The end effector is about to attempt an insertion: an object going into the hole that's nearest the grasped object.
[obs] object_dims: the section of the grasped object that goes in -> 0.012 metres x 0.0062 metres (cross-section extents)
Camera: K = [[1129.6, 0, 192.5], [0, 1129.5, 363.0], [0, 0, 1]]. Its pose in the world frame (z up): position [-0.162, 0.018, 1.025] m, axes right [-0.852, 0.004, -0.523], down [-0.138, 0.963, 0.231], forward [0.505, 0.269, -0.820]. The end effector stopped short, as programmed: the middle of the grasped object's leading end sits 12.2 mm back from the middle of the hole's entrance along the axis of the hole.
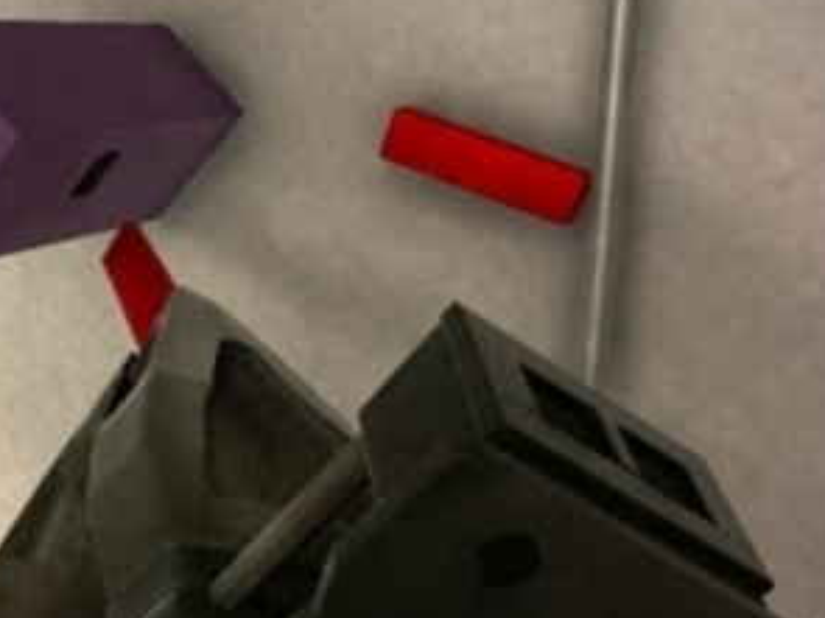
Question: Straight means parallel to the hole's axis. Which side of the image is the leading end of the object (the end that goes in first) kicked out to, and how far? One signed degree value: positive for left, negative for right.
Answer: -9°

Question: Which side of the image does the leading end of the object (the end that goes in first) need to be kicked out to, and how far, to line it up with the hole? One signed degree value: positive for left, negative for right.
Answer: 9°

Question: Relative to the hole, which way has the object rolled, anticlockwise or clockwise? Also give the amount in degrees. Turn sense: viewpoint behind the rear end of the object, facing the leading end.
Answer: 2 degrees anticlockwise

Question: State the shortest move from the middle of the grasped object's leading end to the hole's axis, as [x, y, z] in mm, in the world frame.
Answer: [-4.9, -5.3, 1.7]

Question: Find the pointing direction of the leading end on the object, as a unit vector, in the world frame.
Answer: [0.72, -0.54, -0.43]

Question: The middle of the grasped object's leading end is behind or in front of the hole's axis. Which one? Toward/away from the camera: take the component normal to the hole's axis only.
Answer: behind

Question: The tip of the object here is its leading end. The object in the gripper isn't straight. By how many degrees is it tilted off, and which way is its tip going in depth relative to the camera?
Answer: 25°, tip away from the camera
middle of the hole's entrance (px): (95, 174)
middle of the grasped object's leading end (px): (117, 240)
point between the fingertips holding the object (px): (168, 345)
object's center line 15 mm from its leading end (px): (144, 289)
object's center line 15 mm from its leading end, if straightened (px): (163, 293)
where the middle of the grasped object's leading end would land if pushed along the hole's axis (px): (82, 197)
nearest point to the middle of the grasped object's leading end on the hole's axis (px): (132, 217)
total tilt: 26 degrees
